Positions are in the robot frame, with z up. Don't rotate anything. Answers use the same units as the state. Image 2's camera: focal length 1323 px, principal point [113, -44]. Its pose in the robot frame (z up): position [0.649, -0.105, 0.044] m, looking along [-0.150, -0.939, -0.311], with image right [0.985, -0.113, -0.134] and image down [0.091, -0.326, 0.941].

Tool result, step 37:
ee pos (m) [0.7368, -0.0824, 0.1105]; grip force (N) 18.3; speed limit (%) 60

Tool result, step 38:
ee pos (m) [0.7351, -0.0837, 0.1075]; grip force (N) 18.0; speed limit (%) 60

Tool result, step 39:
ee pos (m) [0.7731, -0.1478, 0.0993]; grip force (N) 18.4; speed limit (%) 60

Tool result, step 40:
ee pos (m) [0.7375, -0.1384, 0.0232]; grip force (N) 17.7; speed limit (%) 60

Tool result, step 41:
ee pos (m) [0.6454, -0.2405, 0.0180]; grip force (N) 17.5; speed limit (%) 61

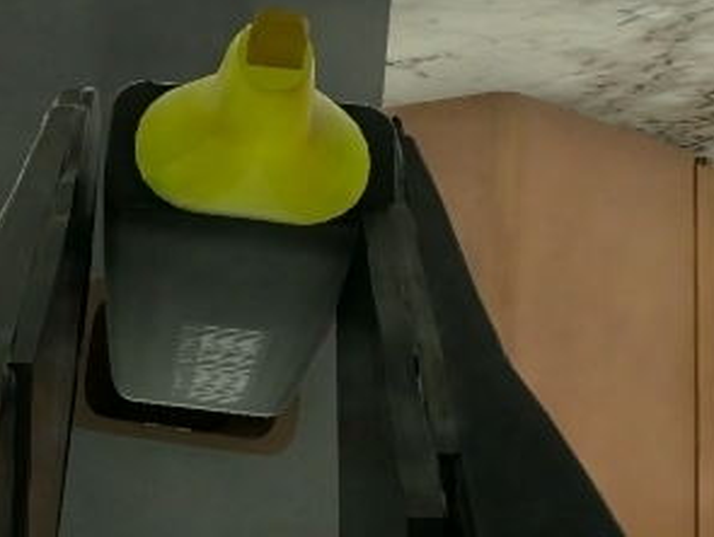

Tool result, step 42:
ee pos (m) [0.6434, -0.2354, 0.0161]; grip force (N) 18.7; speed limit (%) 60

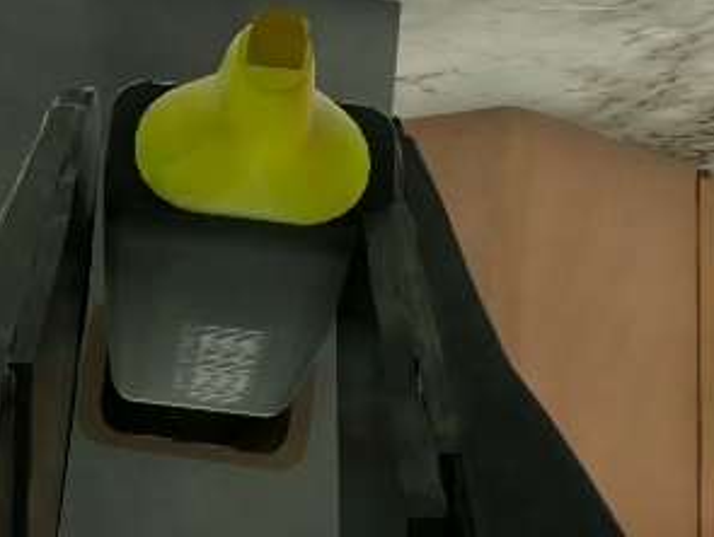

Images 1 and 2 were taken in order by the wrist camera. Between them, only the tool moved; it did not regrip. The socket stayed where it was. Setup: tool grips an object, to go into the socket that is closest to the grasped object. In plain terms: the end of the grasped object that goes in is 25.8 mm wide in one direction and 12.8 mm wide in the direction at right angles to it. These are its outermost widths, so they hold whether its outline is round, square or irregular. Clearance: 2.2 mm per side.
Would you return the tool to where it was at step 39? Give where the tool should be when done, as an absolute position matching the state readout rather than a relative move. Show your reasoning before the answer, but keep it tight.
Now at [0.6434, -0.2354, 0.0161]
Move by [0.1297, 0.0876, 0.0832]
x: 0.6434 + 0.1297 = 0.7731
y: -0.2354 + 0.0876 = -0.1478
z: 0.0161 + 0.0832 = 0.0993
Answer: [0.7731, -0.1478, 0.0993]
